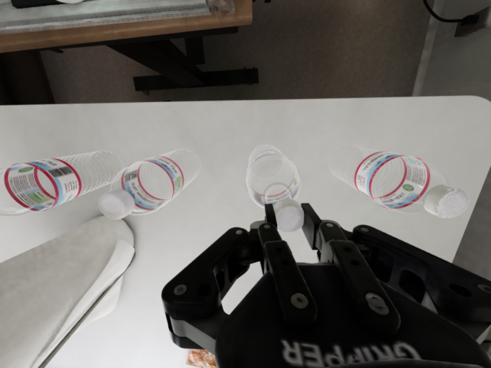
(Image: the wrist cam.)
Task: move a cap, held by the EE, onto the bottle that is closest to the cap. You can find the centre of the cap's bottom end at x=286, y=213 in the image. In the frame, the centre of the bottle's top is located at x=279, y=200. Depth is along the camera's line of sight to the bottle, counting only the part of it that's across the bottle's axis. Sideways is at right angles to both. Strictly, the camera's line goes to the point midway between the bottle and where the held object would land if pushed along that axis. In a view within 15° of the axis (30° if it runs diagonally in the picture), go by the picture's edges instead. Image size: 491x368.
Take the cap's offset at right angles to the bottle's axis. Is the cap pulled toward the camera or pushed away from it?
pushed
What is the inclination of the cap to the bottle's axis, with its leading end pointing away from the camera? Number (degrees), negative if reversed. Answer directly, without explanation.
+2
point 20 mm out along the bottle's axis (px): x=282, y=210
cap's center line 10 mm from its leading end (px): x=288, y=218
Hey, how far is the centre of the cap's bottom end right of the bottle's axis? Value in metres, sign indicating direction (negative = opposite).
+0.0023
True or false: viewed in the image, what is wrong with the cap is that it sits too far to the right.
True
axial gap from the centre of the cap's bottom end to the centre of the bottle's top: 0.0017 m
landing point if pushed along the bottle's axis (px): x=286, y=212
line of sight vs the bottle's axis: 24°
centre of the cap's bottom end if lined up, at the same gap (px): x=279, y=201
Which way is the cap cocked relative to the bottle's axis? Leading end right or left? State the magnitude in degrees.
0°
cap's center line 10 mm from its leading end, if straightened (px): x=288, y=218
